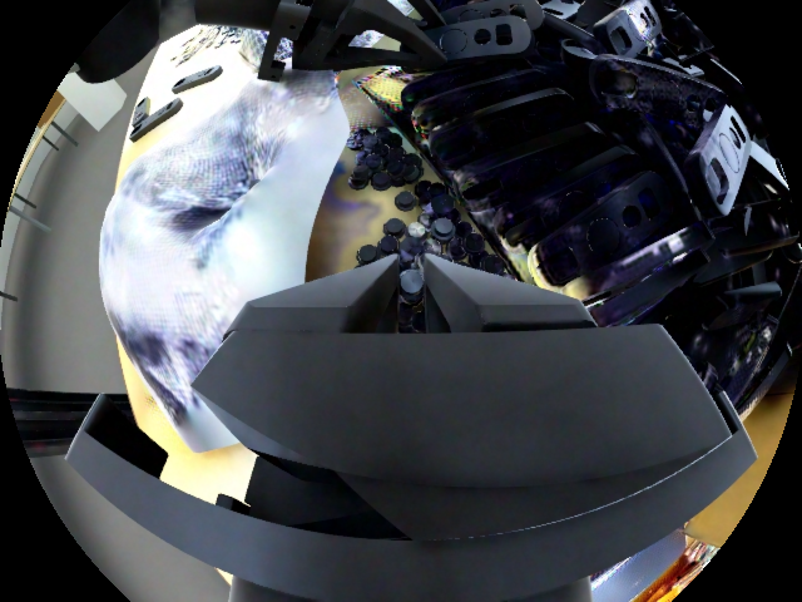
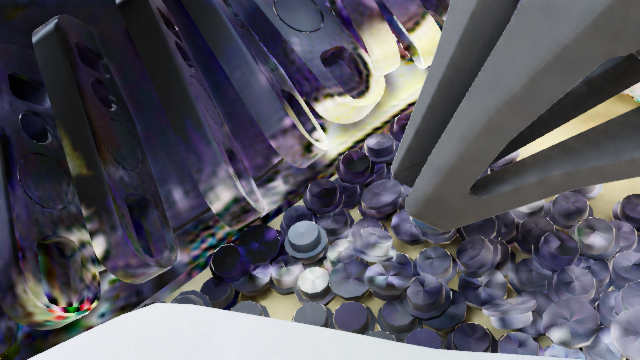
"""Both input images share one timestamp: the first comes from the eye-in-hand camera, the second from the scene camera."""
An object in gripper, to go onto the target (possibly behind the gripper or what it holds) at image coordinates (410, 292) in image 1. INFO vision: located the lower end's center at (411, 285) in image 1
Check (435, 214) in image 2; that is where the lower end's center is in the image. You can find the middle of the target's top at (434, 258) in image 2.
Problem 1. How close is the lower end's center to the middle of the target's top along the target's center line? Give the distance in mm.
18 mm
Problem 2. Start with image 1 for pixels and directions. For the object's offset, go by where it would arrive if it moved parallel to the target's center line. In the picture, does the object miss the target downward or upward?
It misses downward in the picture.
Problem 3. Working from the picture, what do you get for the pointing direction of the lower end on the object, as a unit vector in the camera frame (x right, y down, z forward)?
[0.03, 0.19, 0.98]
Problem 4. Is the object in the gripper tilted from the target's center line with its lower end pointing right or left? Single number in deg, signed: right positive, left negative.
0
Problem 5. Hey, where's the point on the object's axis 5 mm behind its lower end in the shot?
(411, 281)
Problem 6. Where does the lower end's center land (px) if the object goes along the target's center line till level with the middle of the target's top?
(411, 295)
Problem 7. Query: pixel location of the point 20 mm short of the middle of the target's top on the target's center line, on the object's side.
(411, 280)
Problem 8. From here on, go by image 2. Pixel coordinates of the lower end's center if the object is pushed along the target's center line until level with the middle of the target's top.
(439, 257)
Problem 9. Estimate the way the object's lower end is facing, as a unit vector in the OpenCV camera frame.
[0.15, 0.70, 0.70]
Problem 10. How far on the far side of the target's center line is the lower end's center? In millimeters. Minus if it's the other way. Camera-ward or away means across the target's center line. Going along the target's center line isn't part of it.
0
